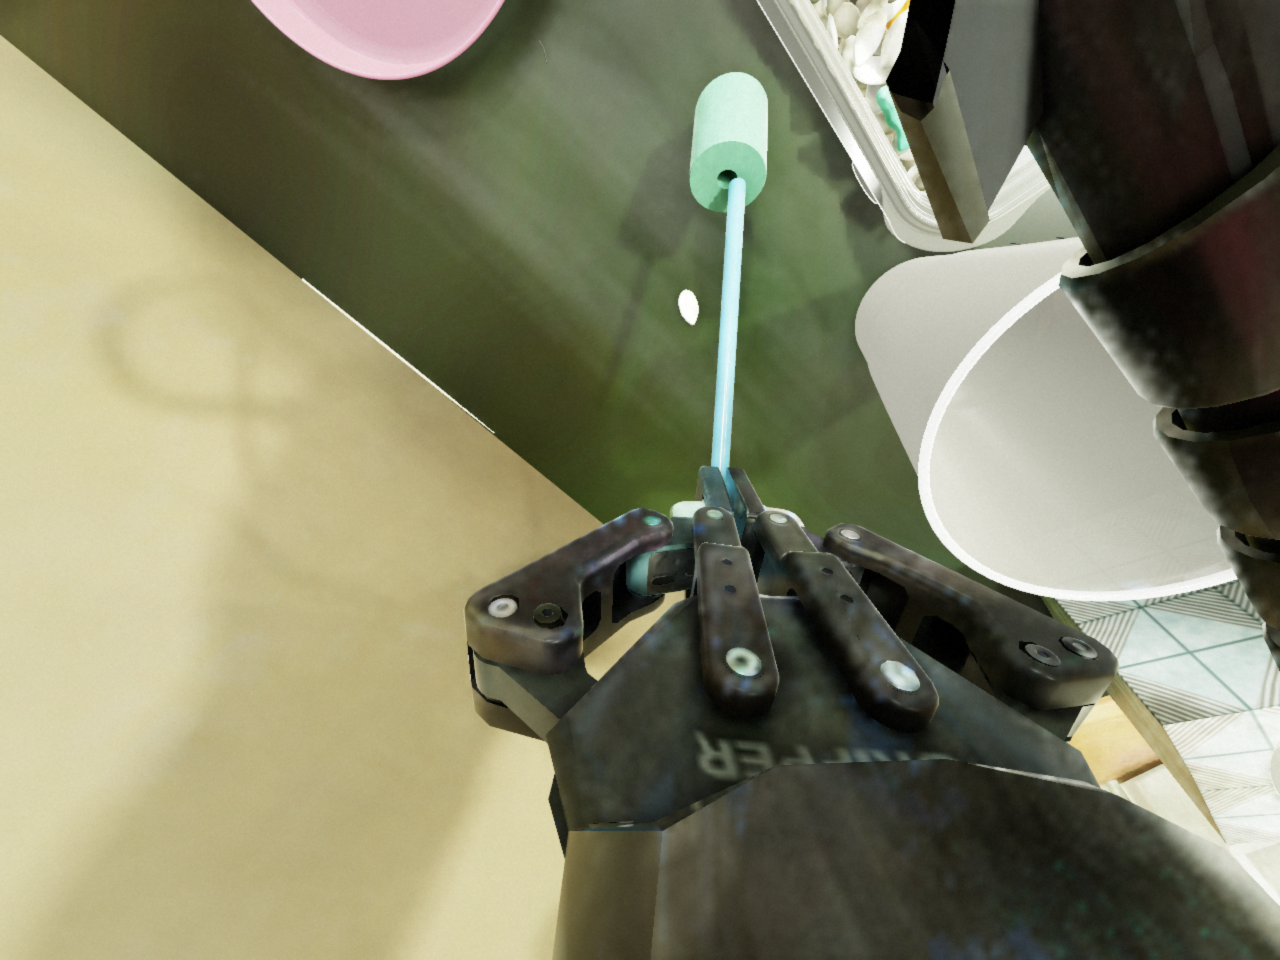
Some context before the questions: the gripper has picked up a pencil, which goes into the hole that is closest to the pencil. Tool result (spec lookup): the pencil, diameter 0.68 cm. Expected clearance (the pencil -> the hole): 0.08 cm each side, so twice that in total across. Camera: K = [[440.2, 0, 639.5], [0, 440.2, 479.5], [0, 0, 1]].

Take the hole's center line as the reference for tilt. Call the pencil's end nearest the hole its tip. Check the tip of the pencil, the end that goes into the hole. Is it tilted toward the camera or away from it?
Toward the camera
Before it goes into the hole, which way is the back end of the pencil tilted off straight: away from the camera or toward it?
The back end is tilted 12° away from the camera.
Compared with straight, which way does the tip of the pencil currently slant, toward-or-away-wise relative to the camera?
Toward the camera
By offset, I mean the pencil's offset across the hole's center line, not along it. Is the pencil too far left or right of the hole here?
right
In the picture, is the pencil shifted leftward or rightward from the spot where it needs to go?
It's shifted rightward.
